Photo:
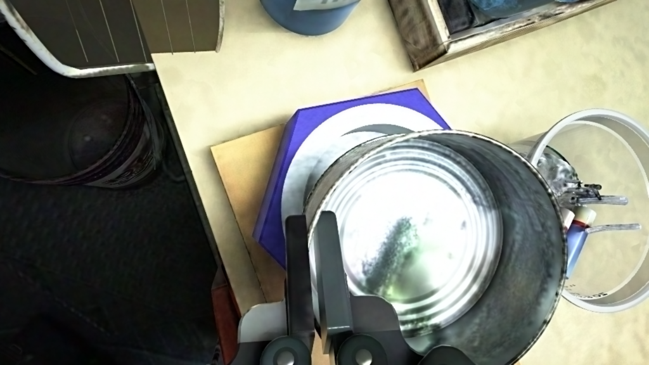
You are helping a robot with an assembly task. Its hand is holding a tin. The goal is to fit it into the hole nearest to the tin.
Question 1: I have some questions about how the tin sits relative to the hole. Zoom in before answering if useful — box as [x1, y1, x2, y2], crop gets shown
[160, 5, 520, 365]
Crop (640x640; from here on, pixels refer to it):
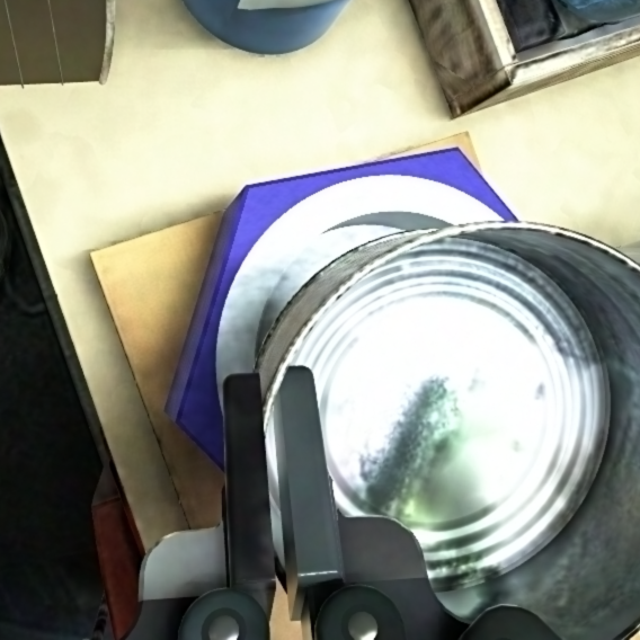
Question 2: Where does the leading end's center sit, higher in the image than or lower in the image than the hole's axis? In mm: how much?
13 mm lower
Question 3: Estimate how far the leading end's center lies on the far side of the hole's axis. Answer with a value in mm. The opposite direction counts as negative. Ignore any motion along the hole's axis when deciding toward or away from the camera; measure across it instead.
-9
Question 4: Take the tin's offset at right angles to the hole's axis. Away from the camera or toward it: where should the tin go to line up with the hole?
Away from it
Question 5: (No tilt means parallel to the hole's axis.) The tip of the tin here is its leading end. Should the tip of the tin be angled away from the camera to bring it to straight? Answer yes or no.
no
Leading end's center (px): (432, 415)
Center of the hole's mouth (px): (403, 360)
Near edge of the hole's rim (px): (255, 345)
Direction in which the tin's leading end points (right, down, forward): [-0.12, -0.11, 0.99]
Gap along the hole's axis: 37 mm
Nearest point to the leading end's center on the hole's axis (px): (471, 361)
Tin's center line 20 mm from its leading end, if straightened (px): (479, 423)
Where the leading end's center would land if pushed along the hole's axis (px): (371, 403)
